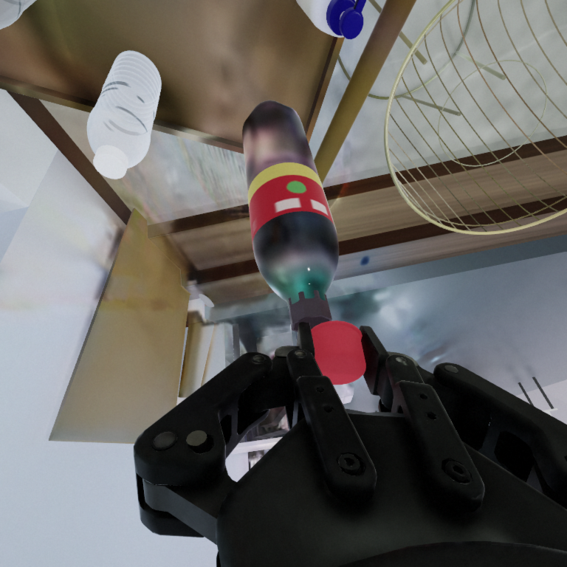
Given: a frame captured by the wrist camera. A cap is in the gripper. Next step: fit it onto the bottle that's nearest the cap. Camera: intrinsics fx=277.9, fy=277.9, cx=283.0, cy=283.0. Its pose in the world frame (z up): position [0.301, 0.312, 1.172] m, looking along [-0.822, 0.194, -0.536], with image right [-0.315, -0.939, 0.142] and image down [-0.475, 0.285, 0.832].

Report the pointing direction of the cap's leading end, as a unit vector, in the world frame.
[-0.36, -0.07, -0.93]

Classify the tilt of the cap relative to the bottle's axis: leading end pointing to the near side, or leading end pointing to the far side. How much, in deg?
20° to the far side

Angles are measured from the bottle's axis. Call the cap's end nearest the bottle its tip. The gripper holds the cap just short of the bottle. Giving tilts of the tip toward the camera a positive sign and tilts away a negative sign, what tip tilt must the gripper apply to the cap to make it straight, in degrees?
+20°

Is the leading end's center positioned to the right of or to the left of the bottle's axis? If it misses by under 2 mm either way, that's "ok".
right

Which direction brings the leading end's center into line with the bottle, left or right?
left

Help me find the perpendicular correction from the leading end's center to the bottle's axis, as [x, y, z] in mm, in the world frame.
[1.6, 11.1, 0.0]

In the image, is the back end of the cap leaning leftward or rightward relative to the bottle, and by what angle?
Leftward, 7°

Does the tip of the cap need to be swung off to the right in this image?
No.

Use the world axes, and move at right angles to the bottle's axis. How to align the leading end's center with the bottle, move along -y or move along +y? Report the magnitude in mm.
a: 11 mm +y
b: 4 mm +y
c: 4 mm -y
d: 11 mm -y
a
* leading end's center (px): [333, 339]
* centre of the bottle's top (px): [311, 325]
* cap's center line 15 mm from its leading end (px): [336, 361]
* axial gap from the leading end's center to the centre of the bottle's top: 12 mm
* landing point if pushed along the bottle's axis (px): [329, 321]
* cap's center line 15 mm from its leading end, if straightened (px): [340, 364]
